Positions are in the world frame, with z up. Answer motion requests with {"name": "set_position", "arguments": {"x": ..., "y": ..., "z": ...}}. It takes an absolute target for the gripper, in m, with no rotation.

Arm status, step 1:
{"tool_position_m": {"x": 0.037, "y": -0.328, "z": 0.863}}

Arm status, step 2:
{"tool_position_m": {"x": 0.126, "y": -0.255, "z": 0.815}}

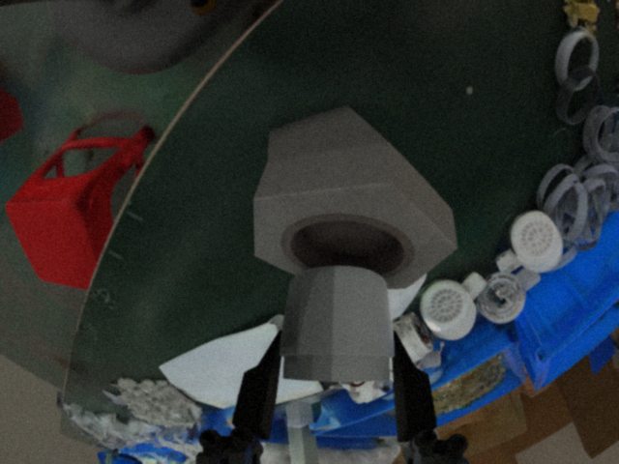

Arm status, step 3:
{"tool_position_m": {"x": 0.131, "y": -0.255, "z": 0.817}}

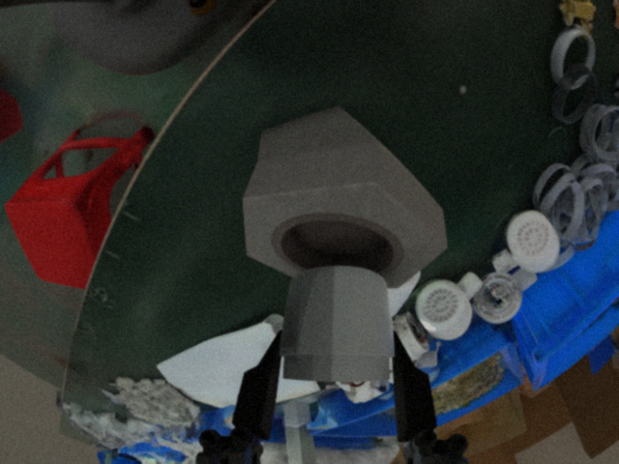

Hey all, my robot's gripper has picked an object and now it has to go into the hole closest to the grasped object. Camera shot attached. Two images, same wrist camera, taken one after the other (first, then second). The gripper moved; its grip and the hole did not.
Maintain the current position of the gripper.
{"name": "set_position", "arguments": {"x": 0.131, "y": -0.255, "z": 0.817}}
